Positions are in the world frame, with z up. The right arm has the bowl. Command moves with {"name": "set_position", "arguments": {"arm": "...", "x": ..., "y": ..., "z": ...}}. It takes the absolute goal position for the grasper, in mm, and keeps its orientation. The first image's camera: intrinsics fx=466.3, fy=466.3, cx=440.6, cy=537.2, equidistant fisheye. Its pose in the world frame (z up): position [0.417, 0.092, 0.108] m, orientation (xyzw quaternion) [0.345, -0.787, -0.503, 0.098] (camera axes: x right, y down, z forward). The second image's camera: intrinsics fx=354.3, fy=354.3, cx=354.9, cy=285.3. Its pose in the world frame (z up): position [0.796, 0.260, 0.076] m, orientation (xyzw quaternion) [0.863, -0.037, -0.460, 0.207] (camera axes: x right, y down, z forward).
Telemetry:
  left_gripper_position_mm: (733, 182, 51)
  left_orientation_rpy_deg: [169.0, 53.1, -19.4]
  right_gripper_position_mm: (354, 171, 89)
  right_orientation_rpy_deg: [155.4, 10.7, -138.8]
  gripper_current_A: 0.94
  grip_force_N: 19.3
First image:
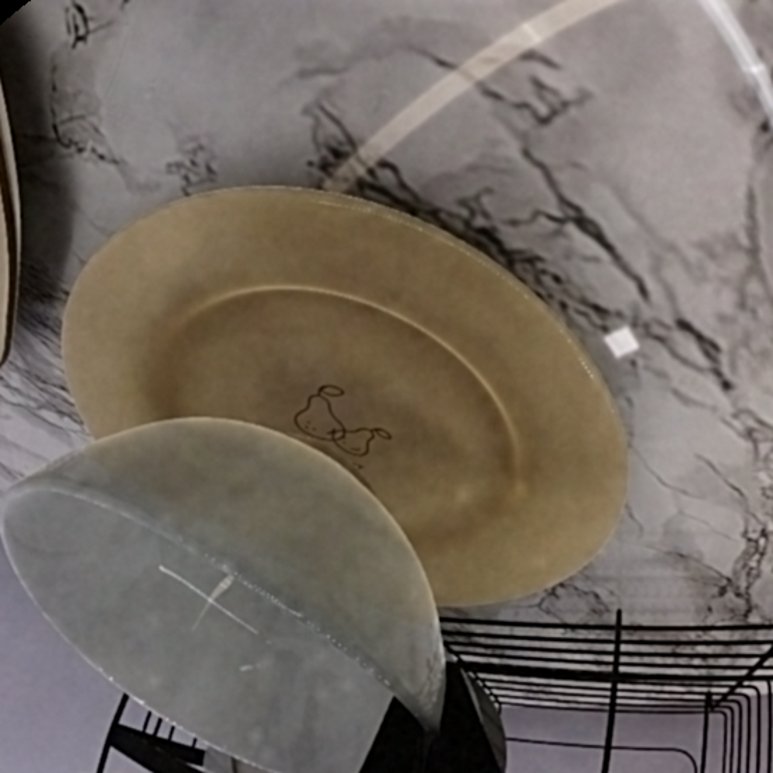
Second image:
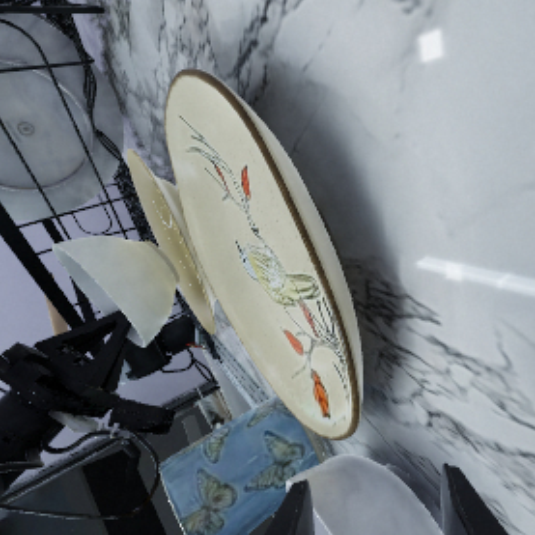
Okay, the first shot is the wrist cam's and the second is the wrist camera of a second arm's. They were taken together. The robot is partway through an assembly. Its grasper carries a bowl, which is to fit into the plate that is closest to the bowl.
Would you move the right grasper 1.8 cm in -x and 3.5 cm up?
{"name": "set_position", "arguments": {"arm": "right", "x": 336, "y": 171, "z": 124}}
